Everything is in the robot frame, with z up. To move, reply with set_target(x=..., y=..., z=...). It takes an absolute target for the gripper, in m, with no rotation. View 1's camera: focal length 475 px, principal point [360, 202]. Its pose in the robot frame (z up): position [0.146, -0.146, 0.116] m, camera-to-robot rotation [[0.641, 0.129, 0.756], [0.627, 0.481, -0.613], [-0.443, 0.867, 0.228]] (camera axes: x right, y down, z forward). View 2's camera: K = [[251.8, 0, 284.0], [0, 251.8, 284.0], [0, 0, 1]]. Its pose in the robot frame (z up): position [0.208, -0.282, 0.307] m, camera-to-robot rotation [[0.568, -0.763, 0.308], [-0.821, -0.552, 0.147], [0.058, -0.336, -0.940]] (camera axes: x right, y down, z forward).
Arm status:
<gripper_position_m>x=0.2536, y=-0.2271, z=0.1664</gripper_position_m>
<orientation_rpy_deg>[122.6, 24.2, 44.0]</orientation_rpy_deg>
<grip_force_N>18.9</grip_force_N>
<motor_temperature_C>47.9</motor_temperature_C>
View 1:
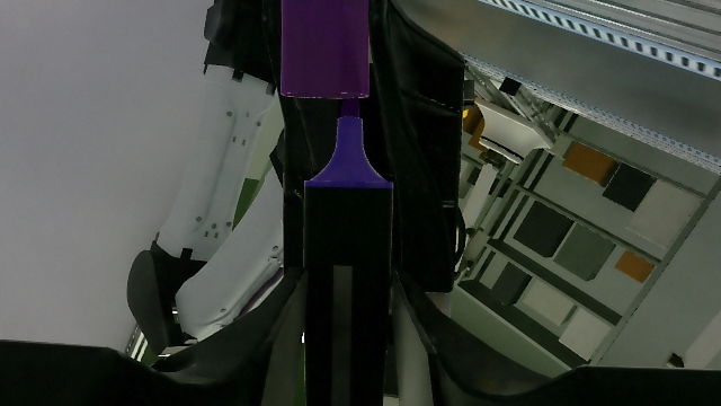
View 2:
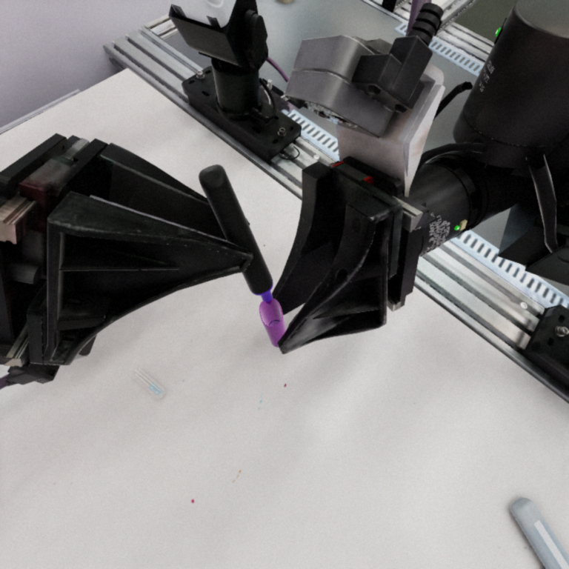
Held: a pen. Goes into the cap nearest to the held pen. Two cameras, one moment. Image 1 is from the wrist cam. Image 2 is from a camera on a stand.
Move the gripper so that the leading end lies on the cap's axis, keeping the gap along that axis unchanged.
set_target(x=0.2480, y=-0.2317, z=0.1697)
